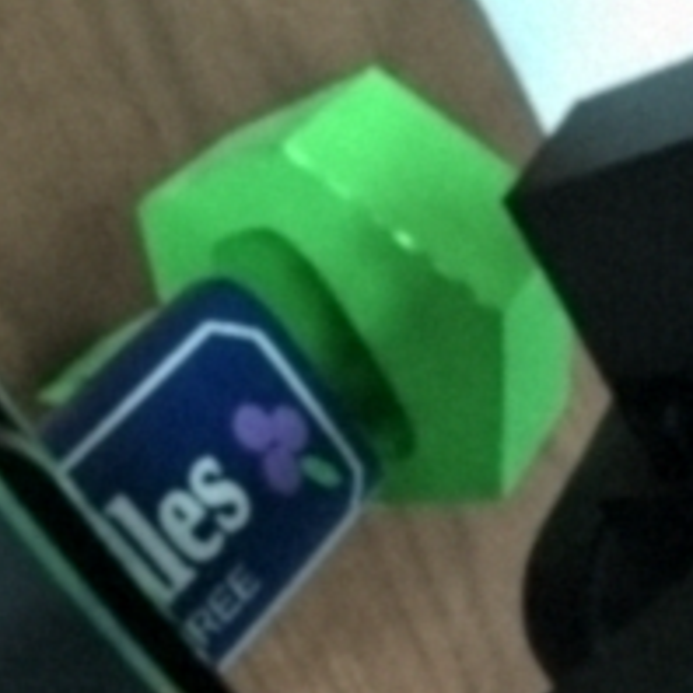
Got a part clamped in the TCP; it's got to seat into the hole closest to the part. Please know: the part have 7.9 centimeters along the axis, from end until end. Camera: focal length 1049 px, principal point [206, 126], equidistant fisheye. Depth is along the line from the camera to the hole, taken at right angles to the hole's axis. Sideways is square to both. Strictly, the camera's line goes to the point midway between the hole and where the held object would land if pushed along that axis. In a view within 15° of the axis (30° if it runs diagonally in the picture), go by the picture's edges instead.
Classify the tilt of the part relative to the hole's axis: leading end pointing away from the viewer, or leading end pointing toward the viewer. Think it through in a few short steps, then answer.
Leading end at [287, 383]
30 mm back along its center line: [149, 529]
If it were straight, that would be at [154, 520]
The difference has a component of 12.0 px away from the viewer
At about 2.93 px/mm, that's 12.0 / 2.93 = 4.1 mm
Its tail end leans asin(4.1 / 30) = 8° that way, so its leading end points toward the viewer
So: Toward

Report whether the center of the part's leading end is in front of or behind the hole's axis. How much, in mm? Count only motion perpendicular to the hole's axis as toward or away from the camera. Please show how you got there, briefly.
Leading end at [287, 383], hole at [313, 353]
Gap along the axis ≈ 3.4 mm
Pushed straight in, it lands at [300, 369]
Its miss has a component of 20.4 px away from the viewer
Scale that way ≈ 3.97 px/mm
Offset = 20.4 / 3.97 = 5.1 mm
So: Behind, 5.1 mm
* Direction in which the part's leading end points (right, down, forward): [0.64, -0.55, 0.54]
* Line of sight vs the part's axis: 64°
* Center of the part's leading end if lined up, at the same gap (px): [299, 367]
